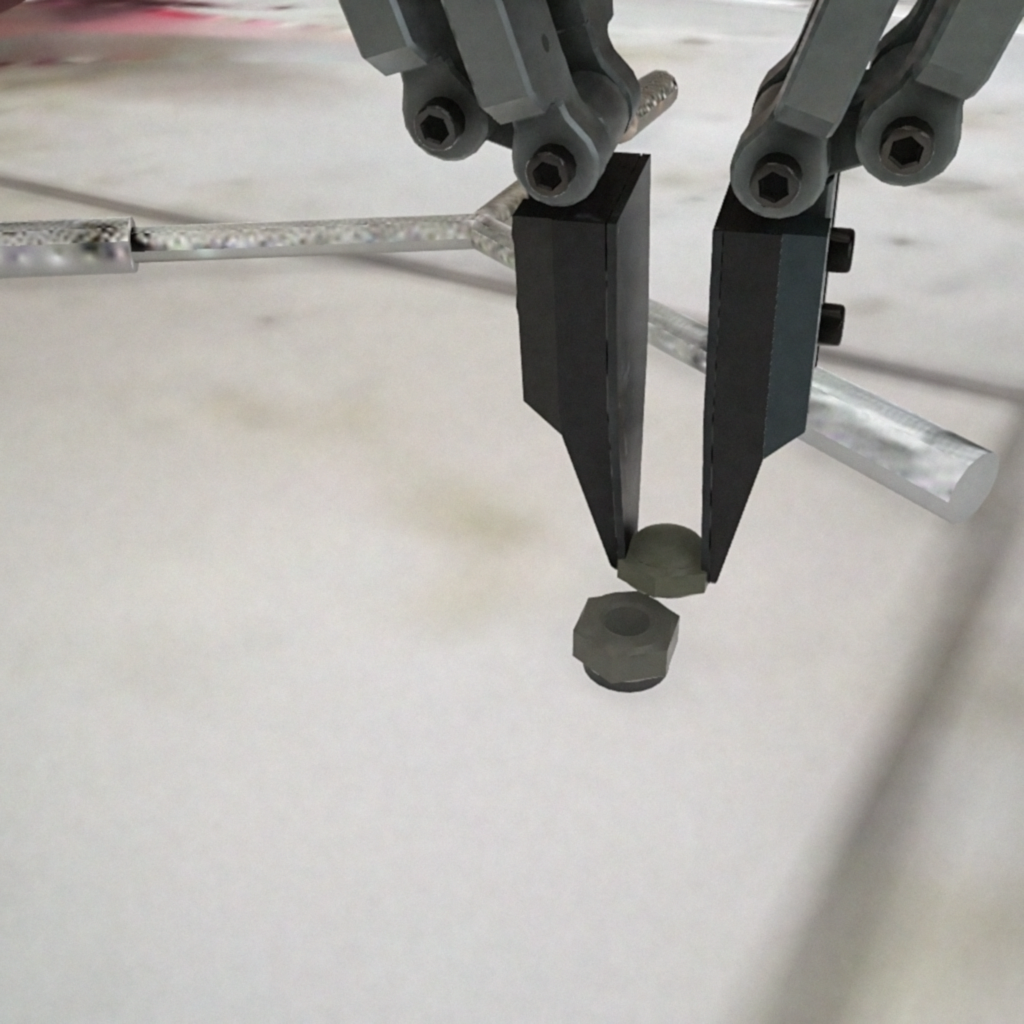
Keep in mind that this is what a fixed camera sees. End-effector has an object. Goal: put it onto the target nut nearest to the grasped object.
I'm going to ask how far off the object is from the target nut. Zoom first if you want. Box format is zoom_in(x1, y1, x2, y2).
zoom_in(510, 400, 840, 730)
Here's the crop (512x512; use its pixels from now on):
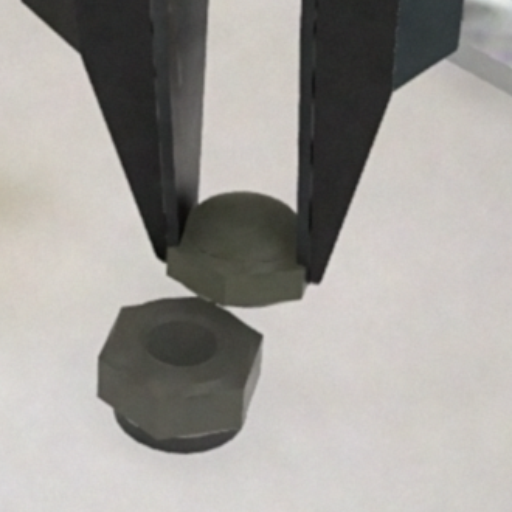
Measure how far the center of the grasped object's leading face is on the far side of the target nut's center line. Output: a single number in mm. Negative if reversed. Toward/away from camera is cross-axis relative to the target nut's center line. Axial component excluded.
6.5
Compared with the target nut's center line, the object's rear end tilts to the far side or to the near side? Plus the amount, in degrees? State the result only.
Far side, 7.1°
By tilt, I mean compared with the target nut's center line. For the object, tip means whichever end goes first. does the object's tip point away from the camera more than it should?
no
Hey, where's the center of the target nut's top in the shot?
(182, 338)
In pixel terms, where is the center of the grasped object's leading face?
(241, 275)
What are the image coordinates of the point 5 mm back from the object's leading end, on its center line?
(245, 229)
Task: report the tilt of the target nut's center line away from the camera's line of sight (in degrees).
51.1°
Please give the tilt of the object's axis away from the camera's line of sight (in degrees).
60.2°
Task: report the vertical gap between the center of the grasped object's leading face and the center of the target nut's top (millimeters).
3.0 mm
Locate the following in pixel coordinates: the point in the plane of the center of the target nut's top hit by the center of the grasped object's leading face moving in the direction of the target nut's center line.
(239, 300)
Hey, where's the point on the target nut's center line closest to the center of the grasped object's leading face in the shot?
(183, 313)
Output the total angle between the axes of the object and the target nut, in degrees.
7.1°
